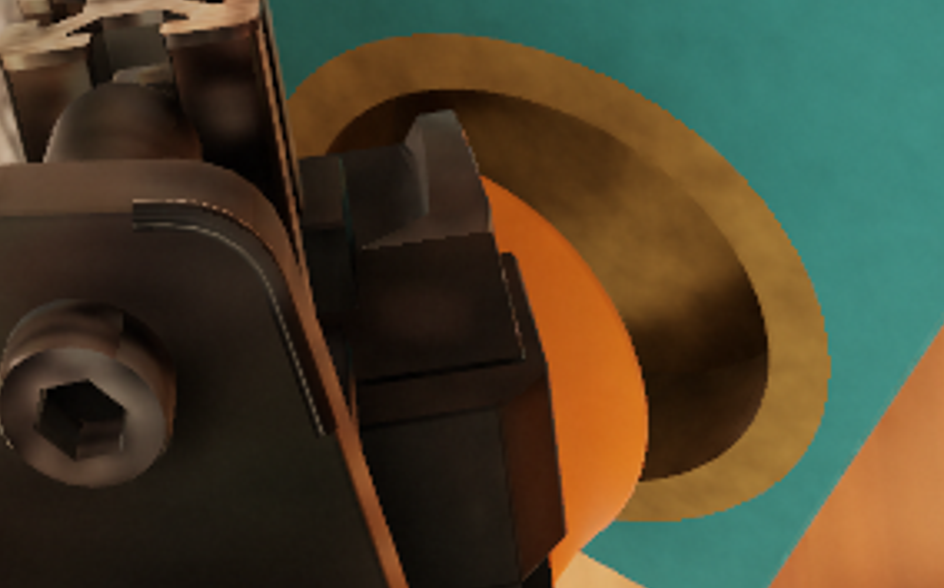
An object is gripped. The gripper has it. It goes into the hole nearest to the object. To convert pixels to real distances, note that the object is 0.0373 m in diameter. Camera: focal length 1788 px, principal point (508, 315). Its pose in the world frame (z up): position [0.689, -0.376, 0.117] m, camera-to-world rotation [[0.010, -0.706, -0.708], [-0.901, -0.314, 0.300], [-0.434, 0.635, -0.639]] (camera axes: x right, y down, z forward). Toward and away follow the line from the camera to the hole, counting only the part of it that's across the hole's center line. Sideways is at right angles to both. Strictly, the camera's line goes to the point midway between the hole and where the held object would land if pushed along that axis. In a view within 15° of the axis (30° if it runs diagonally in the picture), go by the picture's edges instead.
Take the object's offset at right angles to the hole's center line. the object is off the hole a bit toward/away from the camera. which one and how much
away, 3 mm
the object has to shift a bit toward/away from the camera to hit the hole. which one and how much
toward, 3 mm
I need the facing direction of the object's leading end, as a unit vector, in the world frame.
[-0.18, -0.13, -0.97]
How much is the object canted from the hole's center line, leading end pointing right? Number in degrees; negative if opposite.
11
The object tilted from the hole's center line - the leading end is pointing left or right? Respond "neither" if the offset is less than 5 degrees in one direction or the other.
right
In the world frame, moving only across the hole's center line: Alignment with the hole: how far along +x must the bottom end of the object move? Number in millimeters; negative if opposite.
2
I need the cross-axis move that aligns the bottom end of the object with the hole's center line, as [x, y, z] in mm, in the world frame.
[2.1, -3.6, 0.0]
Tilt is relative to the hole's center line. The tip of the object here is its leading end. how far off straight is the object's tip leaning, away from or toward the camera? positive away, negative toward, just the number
+7°
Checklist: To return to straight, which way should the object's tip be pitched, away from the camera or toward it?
The tip should be pitched 7° toward the camera.
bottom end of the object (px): (454, 357)
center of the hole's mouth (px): (530, 300)
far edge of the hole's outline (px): (445, 420)
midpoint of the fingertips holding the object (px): (333, 449)
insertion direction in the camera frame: [0.43, -0.63, 0.64]
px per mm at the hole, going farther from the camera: 7.8
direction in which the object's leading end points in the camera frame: [0.54, -0.45, 0.72]
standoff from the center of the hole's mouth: 7 mm
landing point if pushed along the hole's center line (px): (491, 304)
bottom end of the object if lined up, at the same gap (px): (493, 354)
